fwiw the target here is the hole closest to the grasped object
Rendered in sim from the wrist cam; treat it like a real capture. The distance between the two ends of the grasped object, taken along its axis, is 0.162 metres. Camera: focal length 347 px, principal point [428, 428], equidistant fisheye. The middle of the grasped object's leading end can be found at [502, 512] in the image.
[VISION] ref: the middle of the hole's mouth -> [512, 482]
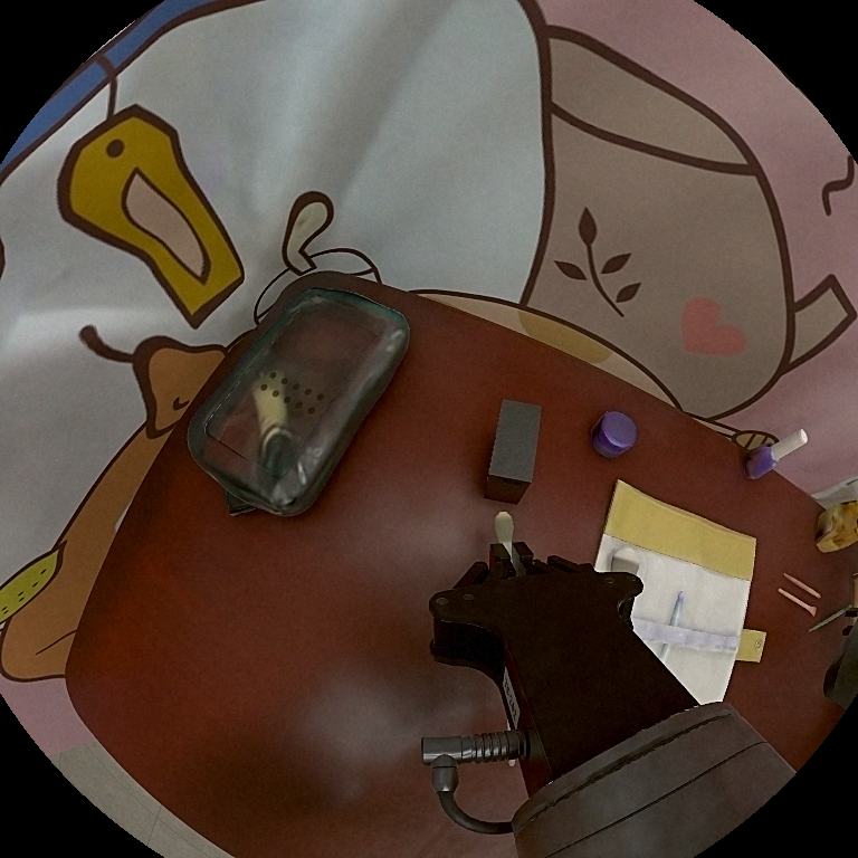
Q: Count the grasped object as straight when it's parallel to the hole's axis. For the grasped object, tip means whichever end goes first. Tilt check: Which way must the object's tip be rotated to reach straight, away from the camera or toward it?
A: The tip must be rotated 4° away from the camera.
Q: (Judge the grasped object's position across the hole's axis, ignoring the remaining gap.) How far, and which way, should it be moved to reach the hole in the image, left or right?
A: 2.1 mm right
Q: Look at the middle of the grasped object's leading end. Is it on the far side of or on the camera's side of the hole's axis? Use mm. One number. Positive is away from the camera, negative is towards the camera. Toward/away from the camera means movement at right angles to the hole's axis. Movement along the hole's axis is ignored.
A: -3.7
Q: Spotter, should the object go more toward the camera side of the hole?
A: No
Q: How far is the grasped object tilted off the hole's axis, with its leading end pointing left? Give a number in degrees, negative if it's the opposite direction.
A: 16
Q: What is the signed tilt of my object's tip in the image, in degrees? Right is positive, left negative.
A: -16°
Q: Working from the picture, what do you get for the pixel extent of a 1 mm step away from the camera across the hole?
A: 0.5
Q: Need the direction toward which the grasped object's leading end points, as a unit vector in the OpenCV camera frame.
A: [-0.03, -0.92, 0.39]
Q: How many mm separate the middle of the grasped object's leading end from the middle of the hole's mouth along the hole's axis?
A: 20.3 mm
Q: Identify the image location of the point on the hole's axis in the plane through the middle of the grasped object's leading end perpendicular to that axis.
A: [506, 514]
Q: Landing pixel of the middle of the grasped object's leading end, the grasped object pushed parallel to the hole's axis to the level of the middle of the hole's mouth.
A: [509, 480]
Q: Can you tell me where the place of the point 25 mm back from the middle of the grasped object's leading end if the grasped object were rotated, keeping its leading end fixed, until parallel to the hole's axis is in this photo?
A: [494, 554]
